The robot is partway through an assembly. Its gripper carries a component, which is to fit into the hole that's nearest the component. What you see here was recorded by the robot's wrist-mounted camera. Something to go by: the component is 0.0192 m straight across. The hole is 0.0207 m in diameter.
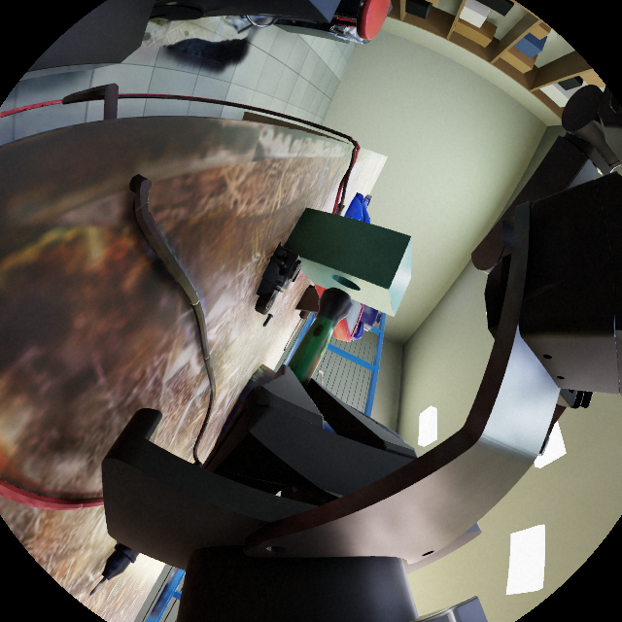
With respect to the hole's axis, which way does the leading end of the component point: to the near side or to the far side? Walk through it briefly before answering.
If it were straight, the component would be seen about 79° from end-on
It's seen about 74° from end-on
Its rear end leans 79 - 74 = 5° to the near side, so its leading end points to the far side
Answer: far side

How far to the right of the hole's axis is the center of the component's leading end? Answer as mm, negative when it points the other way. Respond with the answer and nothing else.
0.1
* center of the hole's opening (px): [345, 282]
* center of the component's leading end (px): [340, 293]
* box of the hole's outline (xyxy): [331, 274, 360, 290]
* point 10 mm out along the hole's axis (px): [339, 296]
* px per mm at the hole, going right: 1.6
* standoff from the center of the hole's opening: 10.1 mm
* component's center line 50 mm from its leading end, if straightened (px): [302, 370]
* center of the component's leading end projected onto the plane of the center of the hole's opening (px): [348, 278]
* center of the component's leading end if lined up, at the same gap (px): [339, 296]
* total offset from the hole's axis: 13.3 mm
